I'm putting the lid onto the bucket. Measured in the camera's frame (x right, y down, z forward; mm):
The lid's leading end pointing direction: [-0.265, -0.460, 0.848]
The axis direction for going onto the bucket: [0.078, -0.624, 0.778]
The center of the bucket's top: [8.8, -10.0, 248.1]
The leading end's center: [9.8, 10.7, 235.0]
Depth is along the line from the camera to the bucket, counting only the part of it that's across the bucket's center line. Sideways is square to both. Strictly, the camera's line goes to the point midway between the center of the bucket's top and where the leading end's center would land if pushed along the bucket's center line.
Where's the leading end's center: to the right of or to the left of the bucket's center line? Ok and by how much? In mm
right, 3 mm

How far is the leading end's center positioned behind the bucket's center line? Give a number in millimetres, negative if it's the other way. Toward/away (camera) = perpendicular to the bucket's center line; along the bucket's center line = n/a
+8

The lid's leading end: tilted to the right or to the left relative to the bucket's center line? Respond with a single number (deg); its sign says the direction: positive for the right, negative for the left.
-19

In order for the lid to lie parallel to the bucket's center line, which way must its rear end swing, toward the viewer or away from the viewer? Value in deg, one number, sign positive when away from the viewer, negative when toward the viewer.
+11
